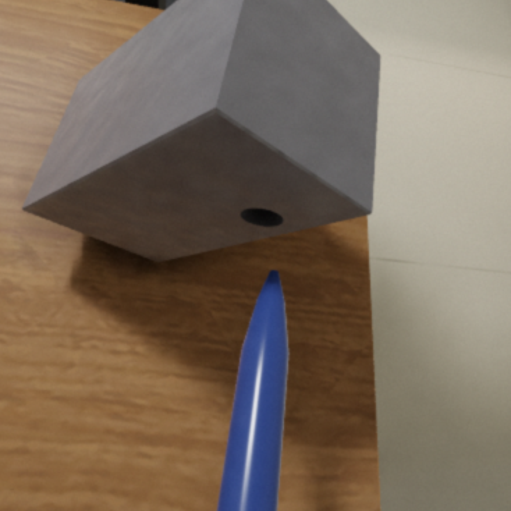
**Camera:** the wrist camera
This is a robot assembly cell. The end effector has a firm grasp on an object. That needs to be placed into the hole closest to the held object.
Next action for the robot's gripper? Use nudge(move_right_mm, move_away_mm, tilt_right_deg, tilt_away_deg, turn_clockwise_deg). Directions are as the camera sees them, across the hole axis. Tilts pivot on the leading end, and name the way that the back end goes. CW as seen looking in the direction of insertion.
nudge(-5.7, 3.2, -2, 11, 0)
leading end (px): (274, 272)
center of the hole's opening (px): (261, 217)

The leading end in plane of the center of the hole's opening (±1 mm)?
no
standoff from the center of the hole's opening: 16.0 mm
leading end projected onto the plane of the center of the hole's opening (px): (282, 216)
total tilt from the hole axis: 11°
